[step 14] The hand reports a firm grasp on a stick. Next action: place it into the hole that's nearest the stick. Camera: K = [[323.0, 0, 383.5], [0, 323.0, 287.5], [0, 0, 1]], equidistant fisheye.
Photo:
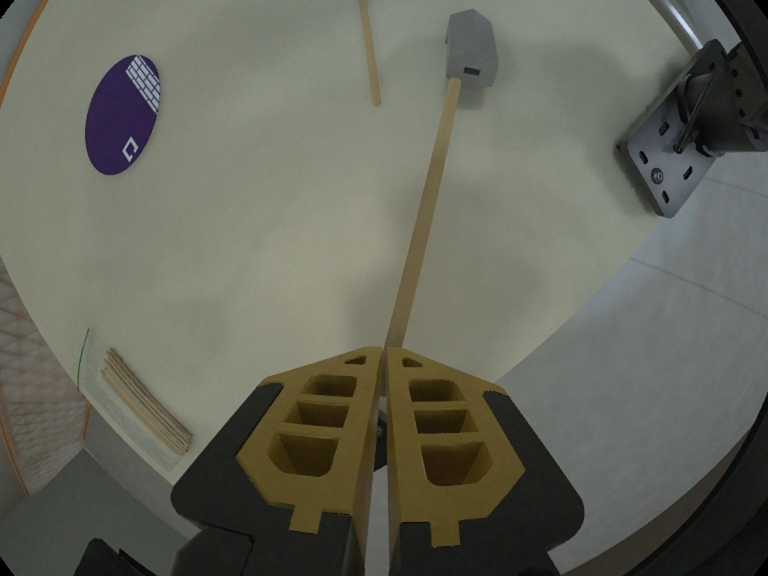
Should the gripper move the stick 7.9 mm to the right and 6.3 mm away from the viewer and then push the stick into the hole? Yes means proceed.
No. Swing the stick's back end 7° to the right and 2° toward the viewer, pivoting on its leading end. Then make that move, and guide it straight in.

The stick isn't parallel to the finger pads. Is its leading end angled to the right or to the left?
right
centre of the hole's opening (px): (471, 71)
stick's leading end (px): (455, 78)
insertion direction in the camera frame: [0.15, -0.95, 0.27]
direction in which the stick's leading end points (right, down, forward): [0.25, -0.95, 0.21]
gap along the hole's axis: 16.3 mm
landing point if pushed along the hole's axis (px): (456, 61)
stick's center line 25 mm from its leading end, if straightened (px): (455, 112)
